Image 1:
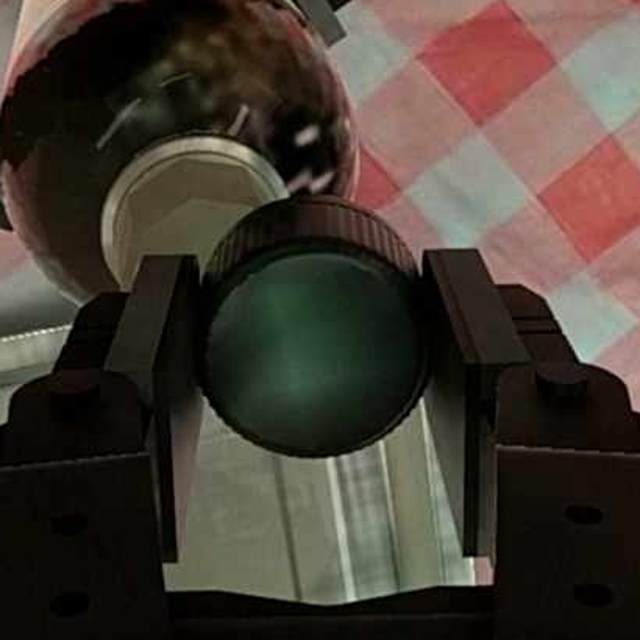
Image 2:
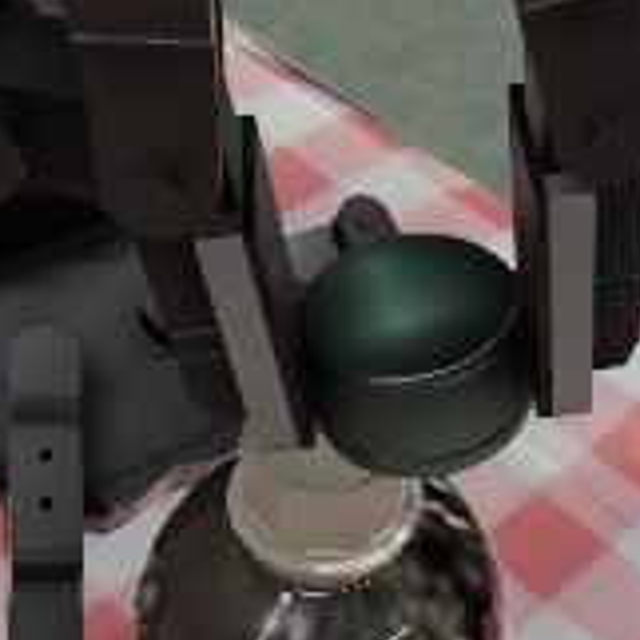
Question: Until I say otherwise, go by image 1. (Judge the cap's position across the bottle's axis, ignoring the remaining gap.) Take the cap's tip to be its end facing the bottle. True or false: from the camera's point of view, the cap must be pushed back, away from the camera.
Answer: False
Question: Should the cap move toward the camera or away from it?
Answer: toward
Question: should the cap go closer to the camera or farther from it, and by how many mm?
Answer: closer to the camera, 5 mm
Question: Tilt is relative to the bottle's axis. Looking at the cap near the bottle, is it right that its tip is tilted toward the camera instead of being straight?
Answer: No
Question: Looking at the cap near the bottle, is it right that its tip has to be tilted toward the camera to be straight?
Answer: Yes
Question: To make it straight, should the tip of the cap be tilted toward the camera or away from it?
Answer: The tip should be tilted 5° toward the camera.
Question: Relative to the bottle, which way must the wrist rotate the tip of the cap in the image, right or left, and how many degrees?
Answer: Left, 8 degrees
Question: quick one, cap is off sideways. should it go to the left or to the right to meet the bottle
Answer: to the left
